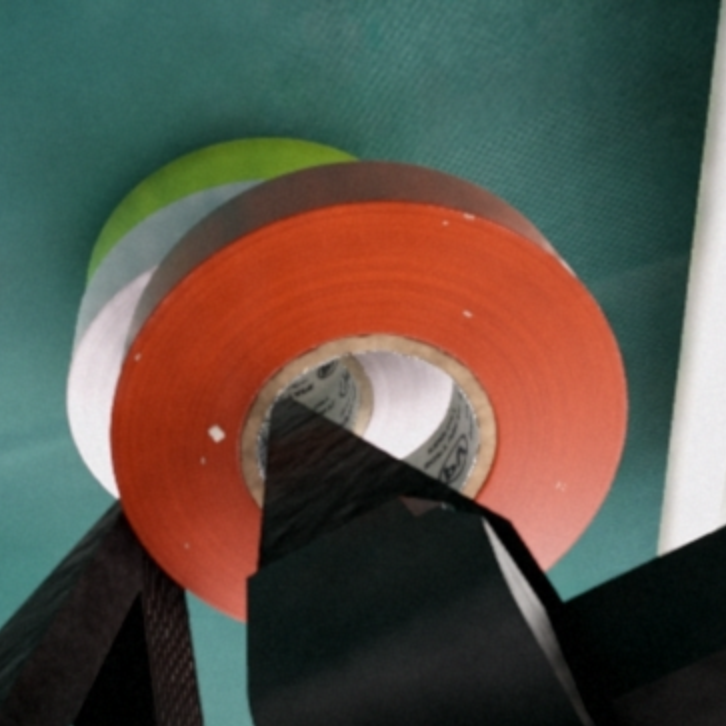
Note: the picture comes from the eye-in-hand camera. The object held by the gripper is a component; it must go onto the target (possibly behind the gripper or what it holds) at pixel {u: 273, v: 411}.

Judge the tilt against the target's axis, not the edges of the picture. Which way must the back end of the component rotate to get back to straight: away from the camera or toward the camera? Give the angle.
Away from the camera, 11°

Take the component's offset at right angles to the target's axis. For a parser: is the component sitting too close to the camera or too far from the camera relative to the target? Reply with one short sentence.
It is too close to the camera.

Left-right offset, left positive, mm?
-14 mm
